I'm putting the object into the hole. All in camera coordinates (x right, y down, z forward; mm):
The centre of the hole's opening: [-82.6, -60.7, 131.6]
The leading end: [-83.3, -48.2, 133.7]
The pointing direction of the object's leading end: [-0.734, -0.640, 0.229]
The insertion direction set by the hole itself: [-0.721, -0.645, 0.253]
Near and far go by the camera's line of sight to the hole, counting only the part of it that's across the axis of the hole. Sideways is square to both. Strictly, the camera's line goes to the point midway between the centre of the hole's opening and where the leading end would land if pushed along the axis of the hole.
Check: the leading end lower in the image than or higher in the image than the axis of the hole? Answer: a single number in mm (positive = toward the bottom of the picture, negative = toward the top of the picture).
9.2
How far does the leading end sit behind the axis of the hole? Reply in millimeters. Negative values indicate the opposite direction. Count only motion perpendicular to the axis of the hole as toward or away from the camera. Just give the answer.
5.4
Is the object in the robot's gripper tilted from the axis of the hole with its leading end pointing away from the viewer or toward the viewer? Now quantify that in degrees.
Toward, 1°
